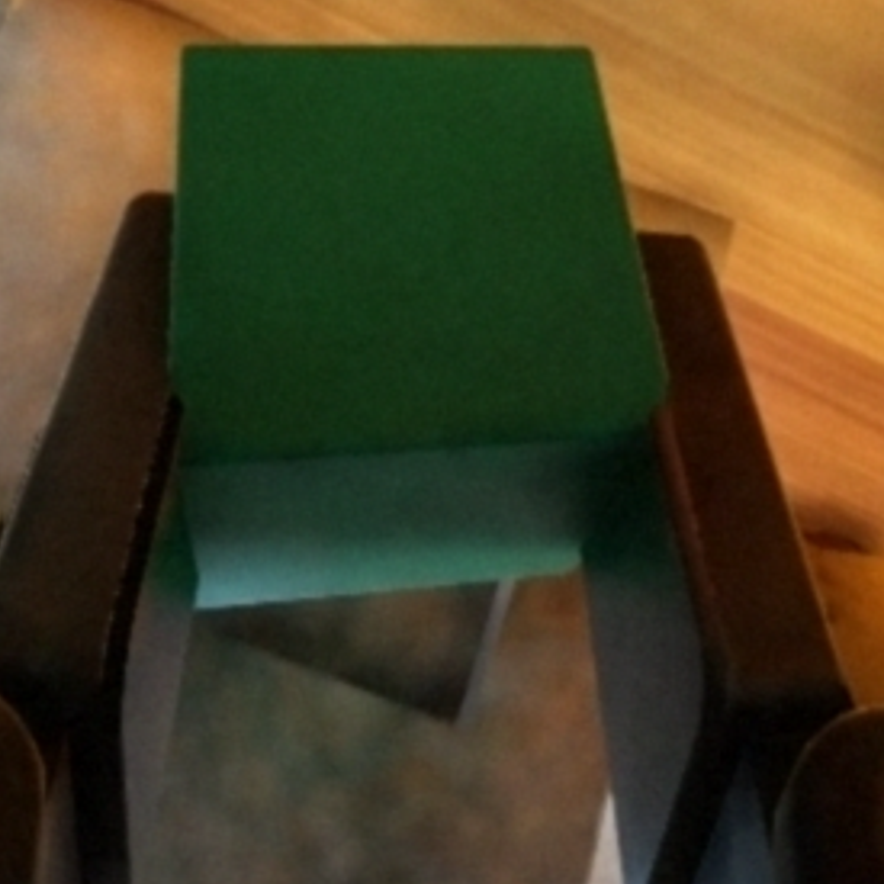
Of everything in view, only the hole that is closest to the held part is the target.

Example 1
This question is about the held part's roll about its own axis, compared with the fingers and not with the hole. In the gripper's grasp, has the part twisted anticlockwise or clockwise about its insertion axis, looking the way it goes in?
Anticlockwise
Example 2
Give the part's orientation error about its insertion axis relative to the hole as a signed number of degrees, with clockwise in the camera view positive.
-25°
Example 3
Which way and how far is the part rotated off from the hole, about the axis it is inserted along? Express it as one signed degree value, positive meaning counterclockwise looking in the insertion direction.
+25°
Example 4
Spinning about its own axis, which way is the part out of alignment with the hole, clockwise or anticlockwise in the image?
It's out anticlockwise.
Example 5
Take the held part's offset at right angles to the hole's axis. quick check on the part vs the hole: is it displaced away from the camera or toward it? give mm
away from the camera, 2.4 mm
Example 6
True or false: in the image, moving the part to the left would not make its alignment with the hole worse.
False
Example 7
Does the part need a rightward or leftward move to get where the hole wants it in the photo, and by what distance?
Rightward, 0.6 mm
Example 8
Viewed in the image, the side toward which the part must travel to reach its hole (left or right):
Right
